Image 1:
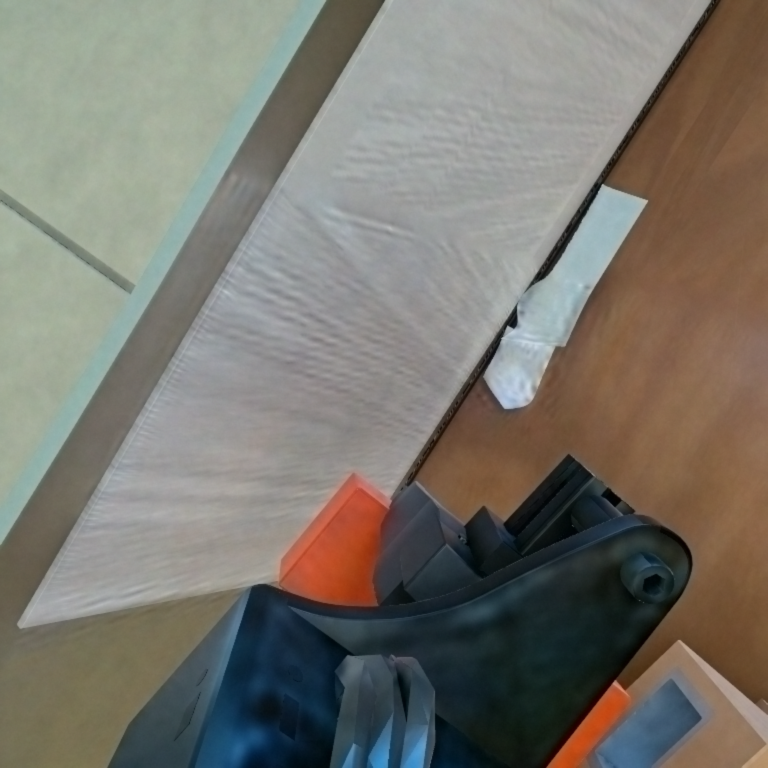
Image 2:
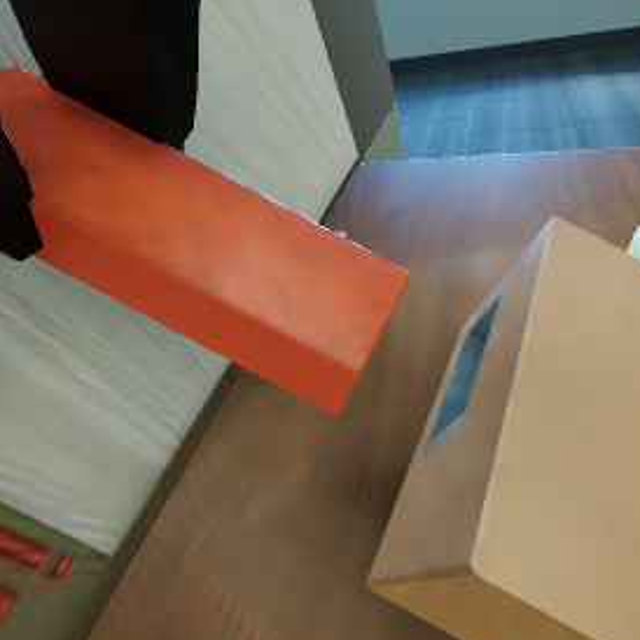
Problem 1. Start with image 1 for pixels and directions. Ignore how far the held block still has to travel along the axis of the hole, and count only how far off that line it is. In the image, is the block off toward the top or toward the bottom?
Bottom
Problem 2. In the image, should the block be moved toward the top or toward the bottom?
Top
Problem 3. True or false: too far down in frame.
True
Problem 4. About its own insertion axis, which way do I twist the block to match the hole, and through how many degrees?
Clockwise, through 7 degrees.
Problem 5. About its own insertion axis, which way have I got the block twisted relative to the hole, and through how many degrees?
Counterclockwise, through 7 degrees.
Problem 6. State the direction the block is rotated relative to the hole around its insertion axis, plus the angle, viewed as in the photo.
counterclockwise, 7°
